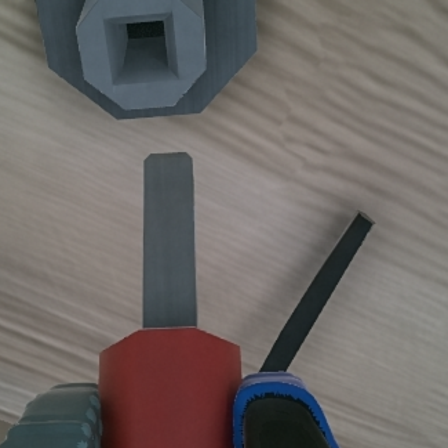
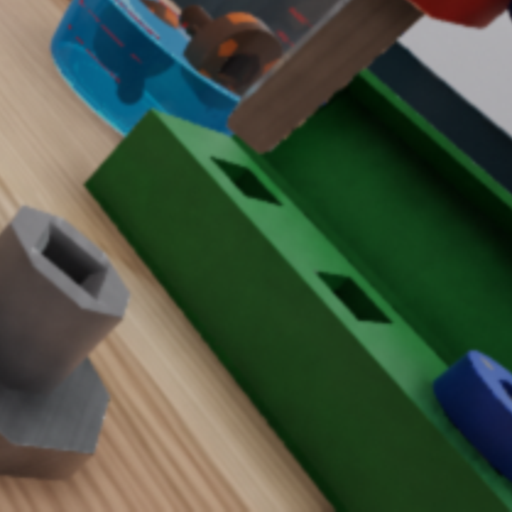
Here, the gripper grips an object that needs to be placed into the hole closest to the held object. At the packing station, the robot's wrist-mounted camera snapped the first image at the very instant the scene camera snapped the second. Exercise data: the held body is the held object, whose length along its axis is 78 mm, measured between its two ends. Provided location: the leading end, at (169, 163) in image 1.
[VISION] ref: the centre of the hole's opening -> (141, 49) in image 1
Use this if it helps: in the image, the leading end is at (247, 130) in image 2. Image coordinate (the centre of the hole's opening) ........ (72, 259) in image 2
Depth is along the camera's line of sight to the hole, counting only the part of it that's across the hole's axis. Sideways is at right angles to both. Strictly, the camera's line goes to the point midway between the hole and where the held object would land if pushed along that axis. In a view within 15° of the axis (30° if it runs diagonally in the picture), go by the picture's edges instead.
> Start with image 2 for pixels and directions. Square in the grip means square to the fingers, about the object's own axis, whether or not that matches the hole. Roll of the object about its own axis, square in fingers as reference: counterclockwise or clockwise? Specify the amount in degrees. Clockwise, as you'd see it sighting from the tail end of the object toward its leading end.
Clockwise, 2 degrees
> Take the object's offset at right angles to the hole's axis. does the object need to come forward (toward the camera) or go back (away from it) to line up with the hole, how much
back, 4.9 mm
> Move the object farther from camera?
Yes
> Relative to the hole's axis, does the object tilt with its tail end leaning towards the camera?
Yes
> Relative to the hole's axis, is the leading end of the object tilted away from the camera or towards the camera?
Away
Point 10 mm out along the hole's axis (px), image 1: (138, 69)
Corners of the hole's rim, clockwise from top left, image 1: (106, 21), (169, 15), (176, 77), (115, 82)
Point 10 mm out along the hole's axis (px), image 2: (109, 217)
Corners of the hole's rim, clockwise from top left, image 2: (51, 224), (105, 268), (94, 296), (36, 248)
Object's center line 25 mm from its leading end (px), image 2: (367, 19)
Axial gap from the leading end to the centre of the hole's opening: 36.5 mm
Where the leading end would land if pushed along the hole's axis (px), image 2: (93, 294)
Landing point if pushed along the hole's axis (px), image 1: (174, 76)
